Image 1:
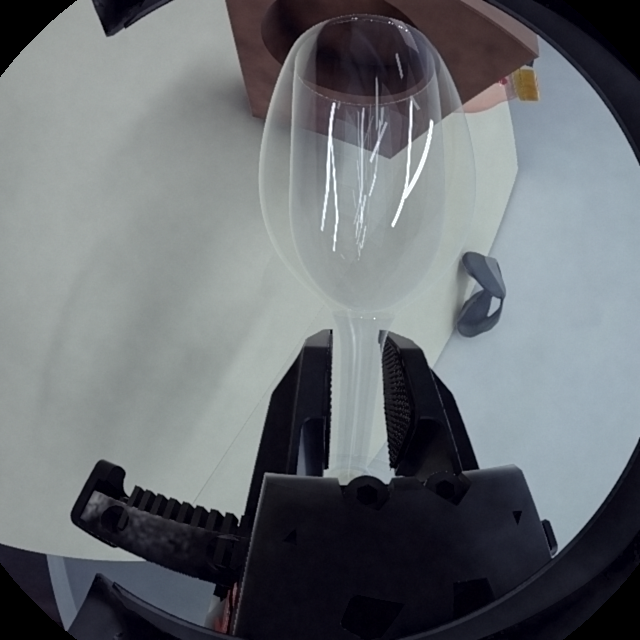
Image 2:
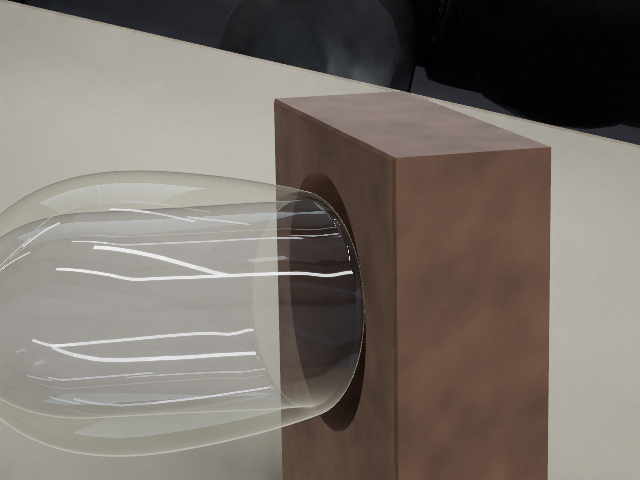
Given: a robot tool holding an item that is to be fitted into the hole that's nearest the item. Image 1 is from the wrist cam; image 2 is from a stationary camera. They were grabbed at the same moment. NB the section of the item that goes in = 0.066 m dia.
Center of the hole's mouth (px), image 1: [342, 49]
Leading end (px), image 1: [365, 67]
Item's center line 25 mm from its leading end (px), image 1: [366, 114]
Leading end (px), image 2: [305, 303]
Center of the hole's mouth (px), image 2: [325, 301]
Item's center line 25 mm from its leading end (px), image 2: [220, 308]
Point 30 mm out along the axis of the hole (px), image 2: [214, 311]
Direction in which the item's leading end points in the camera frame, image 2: [0.85, -0.03, 0.52]
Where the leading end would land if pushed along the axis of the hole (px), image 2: [337, 300]
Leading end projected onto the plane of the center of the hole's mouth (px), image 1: [370, 54]

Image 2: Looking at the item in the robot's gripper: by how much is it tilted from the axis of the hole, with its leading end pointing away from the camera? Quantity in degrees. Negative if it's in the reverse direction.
15

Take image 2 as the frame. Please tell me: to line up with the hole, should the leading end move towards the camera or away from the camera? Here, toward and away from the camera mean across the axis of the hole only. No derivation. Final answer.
Away

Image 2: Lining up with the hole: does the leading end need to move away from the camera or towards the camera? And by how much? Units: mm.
Away, 11.4 mm

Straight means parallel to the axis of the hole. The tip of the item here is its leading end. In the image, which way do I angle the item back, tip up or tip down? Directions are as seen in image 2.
Tip up

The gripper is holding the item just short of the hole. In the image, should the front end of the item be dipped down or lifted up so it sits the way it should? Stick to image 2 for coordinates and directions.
up

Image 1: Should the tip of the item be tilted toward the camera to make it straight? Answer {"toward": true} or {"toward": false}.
{"toward": true}

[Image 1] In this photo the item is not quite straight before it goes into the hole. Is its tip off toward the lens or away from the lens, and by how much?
Away from the lens, 6°
